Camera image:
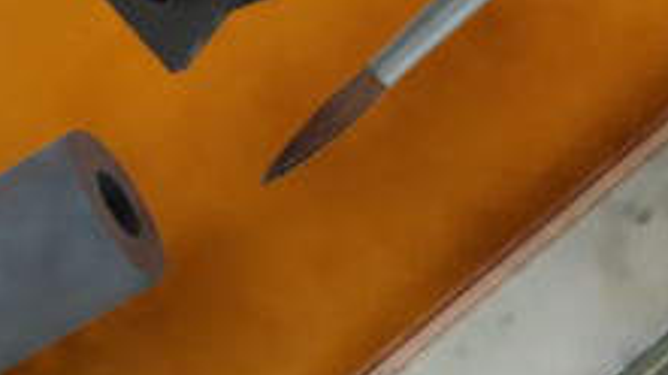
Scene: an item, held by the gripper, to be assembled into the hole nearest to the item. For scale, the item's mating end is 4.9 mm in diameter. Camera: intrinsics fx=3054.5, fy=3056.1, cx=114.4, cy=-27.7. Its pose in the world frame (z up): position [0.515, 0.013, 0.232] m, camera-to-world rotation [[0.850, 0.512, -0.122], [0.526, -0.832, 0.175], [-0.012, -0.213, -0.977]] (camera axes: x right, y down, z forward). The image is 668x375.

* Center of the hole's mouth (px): x=118, y=204
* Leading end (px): x=262, y=184
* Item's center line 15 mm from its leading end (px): x=356, y=96
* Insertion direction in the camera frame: [-0.83, 0.50, 0.25]
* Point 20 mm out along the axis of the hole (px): x=263, y=119
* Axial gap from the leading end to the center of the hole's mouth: 16.1 mm
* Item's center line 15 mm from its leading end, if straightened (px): x=373, y=120
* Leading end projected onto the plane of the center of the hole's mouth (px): x=146, y=251
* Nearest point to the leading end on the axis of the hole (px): x=234, y=136
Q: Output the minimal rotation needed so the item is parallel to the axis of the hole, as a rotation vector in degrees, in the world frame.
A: [3, 3, -12]
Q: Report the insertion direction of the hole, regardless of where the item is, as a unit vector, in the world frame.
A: [-0.48, -0.81, -0.34]
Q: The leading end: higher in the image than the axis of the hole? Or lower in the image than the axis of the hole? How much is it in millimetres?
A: Lower, 6.3 mm
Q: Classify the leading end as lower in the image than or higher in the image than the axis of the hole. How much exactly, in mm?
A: Lower, 6.3 mm
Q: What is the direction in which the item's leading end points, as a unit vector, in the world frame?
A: [-0.28, -0.91, -0.31]
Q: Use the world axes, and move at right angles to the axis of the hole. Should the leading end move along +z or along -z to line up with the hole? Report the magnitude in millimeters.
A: +z, 0.8 mm
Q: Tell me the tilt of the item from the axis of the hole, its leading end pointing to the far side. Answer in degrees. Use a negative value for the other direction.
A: -3
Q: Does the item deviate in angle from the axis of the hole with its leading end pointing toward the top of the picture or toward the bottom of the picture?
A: Down
